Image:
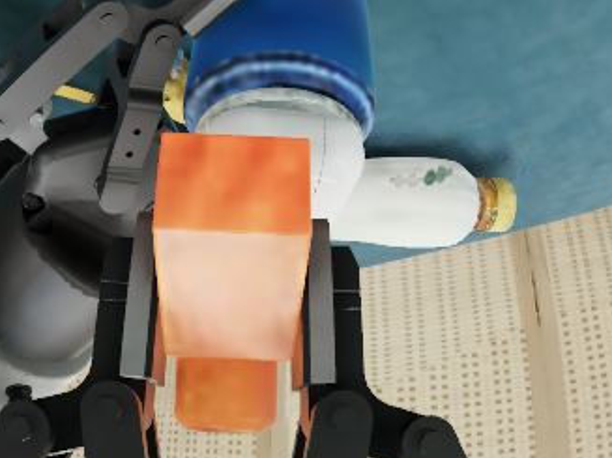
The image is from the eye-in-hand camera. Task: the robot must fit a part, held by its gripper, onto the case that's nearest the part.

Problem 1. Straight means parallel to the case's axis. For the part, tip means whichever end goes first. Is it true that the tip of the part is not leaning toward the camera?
No
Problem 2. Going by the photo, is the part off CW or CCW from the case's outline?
It's off 3.7° CCW.
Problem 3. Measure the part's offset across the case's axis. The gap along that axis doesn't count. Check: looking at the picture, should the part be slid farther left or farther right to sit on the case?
Farther right
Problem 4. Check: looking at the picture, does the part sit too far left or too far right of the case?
Too far left
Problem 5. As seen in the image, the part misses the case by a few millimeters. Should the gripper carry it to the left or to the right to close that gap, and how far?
To the right, 11 mm
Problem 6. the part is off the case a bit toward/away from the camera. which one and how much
toward, 24 mm
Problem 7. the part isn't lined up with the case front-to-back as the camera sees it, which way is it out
forward, toward the camera
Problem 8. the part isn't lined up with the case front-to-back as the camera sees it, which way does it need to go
back, away from the camera
